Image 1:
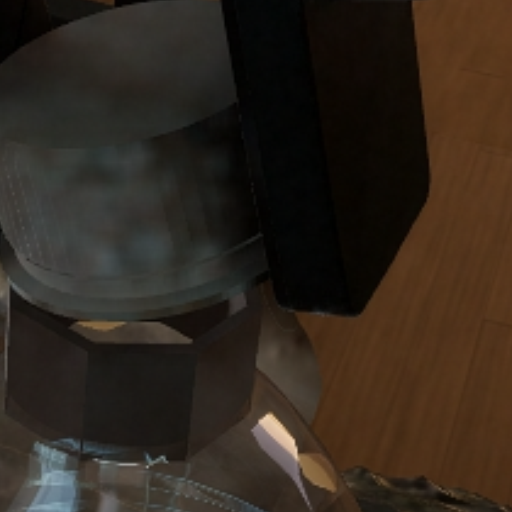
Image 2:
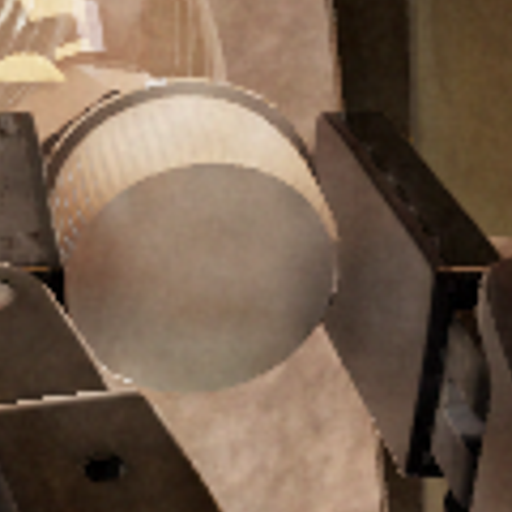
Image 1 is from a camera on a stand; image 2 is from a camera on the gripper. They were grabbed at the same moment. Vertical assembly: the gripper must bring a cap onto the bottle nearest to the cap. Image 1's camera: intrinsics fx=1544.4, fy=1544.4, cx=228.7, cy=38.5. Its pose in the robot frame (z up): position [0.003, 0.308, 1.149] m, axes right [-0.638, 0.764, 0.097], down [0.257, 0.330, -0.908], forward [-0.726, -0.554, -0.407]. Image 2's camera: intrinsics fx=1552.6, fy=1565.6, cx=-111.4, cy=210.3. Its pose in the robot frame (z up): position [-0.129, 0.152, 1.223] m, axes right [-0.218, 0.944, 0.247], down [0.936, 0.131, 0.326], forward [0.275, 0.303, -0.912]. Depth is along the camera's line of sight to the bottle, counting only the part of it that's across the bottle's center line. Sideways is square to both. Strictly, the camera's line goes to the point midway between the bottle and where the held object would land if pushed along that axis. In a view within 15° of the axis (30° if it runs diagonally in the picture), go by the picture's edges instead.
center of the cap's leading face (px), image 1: (167, 219)
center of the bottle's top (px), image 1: (134, 278)
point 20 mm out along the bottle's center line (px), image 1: (150, 84)
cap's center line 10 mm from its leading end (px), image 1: (143, 123)
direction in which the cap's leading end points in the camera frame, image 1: [0.19, 0.88, 0.43]
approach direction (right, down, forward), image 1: [-0.10, 0.91, 0.41]
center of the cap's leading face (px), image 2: (174, 207)
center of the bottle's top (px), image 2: (126, 193)
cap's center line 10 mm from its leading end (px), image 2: (190, 254)
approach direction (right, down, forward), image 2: [-0.25, -0.33, 0.91]
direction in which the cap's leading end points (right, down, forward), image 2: [0.00, -0.48, 0.88]
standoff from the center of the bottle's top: 0.7 cm
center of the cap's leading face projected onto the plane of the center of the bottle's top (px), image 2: (148, 187)
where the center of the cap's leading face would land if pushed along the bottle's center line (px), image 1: (161, 284)

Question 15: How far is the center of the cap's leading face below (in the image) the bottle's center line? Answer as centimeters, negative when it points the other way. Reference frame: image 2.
-0.2

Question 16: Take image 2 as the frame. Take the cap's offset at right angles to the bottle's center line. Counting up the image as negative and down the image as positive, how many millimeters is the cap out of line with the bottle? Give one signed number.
-2 mm

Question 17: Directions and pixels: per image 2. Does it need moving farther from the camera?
No.

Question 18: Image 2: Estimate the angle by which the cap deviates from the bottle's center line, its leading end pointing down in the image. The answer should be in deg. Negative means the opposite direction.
-16

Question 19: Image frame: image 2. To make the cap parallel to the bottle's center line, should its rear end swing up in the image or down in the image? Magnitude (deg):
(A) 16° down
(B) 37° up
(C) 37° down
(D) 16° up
D

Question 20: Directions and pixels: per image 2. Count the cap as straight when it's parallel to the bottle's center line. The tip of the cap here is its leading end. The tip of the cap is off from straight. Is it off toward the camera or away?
away

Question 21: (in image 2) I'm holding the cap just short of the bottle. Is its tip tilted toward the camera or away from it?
Away from the camera.

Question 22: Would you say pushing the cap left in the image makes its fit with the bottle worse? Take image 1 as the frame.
No

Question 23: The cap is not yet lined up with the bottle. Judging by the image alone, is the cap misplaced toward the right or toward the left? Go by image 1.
Toward the right
